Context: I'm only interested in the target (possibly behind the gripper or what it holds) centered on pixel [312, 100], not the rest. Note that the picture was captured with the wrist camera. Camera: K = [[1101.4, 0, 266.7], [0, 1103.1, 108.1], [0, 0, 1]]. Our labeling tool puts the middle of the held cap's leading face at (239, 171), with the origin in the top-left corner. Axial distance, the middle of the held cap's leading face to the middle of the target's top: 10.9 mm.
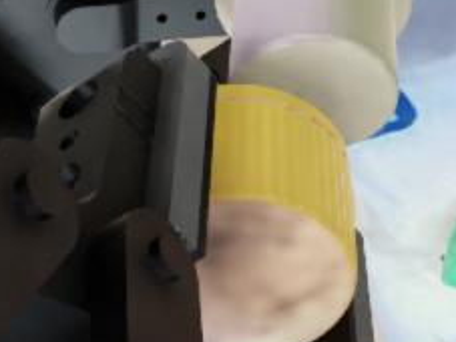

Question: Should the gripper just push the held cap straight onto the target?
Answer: Not yet. Swing the held cap's tail end 9.8° further from the camera, pivoting on its leading end. Move the held cap 10.5 mm to the right and 3.9 mm nearer to the camera. Then guide it straight on.
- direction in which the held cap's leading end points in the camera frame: [0.00, -0.62, 0.78]
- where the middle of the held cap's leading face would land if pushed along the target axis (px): (242, 114)
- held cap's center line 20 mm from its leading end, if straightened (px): (231, 289)
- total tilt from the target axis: 10.0°
